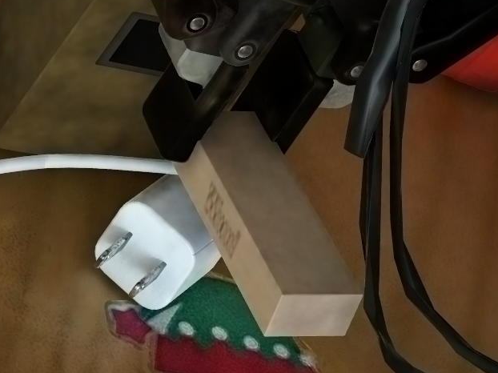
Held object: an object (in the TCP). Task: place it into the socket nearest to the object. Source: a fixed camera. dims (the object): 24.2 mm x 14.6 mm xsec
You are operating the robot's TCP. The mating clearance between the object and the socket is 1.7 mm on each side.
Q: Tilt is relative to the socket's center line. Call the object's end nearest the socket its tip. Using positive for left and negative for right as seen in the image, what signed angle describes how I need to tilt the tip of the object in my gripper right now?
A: -8°
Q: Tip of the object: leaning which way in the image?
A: Left
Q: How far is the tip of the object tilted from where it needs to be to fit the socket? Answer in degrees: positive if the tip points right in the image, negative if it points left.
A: -8°
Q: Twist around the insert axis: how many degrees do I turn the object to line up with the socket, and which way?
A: 9°, clockwise
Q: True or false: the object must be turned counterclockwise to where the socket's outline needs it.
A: False
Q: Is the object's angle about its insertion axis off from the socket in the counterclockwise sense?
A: Yes.
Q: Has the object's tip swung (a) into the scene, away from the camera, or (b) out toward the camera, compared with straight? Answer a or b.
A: a
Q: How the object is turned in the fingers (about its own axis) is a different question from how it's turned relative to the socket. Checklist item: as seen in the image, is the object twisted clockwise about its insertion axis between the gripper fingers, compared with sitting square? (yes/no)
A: No
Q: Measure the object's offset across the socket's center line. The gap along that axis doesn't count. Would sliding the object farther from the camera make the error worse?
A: Yes
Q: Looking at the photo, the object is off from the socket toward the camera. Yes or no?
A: No
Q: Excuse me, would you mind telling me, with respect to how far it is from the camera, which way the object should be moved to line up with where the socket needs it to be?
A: Nearer the camera
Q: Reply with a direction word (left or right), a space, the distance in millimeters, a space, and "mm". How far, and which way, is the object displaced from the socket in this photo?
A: right 5.3 mm
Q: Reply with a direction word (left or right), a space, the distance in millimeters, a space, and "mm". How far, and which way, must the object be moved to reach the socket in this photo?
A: left 5.3 mm
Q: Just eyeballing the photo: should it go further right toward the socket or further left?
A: It should go further left.
